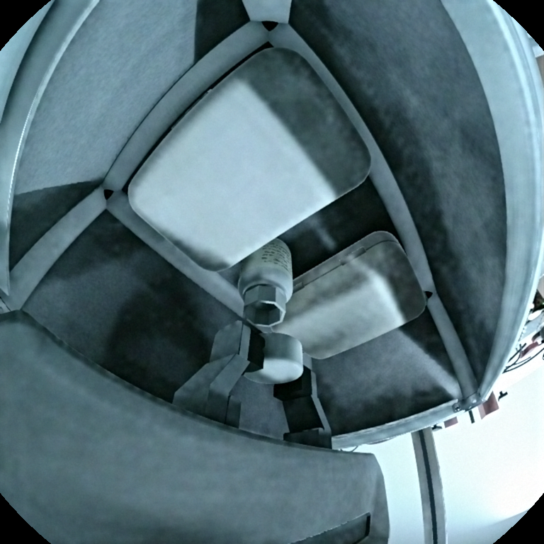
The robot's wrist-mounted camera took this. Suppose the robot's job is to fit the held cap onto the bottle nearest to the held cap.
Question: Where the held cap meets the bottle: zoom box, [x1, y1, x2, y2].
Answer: [190, 270, 330, 410]
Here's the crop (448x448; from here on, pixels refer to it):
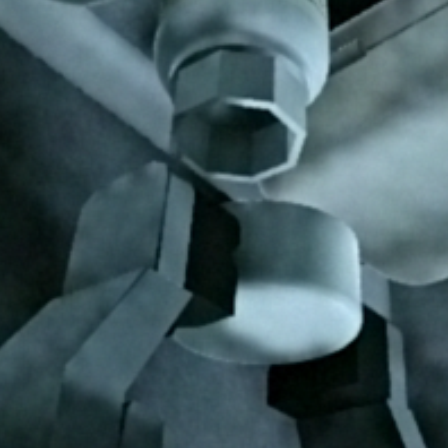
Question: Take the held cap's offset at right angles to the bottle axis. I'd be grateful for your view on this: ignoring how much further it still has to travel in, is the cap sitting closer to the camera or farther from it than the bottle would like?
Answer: farther
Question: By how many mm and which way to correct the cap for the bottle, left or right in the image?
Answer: 5.2 mm left
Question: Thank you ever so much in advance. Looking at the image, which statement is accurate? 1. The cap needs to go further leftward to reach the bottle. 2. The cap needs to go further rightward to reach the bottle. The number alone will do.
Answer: 1
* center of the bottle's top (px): (235, 142)
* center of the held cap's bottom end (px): (263, 249)
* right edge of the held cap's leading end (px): (356, 251)
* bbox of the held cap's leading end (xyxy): [169, 198, 357, 291]
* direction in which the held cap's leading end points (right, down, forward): [0.02, -0.67, 0.74]
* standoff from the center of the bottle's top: 20.1 mm
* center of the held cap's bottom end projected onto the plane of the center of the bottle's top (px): (266, 149)
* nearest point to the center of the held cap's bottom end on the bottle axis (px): (229, 242)
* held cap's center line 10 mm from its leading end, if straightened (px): (261, 305)
